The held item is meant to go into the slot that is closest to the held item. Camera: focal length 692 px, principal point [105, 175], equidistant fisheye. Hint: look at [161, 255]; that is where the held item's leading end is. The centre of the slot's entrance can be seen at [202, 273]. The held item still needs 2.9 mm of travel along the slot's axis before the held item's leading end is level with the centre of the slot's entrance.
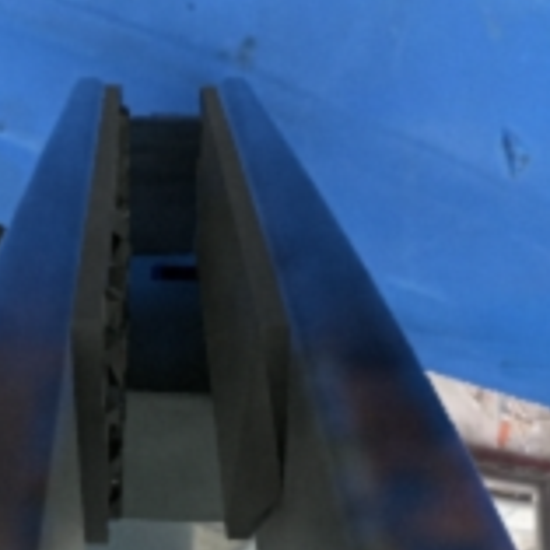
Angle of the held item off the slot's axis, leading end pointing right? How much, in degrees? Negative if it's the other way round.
0

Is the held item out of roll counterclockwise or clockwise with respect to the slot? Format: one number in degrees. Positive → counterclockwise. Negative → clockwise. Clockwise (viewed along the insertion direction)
+10

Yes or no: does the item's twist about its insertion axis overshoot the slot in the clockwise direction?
No

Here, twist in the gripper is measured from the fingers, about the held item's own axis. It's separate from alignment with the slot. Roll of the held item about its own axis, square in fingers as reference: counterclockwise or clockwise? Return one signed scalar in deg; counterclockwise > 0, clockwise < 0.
+6
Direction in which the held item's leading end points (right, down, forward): [0.01, 0.90, 0.44]
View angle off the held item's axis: 57 degrees
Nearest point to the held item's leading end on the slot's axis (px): [203, 256]
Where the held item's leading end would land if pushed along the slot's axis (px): [160, 273]
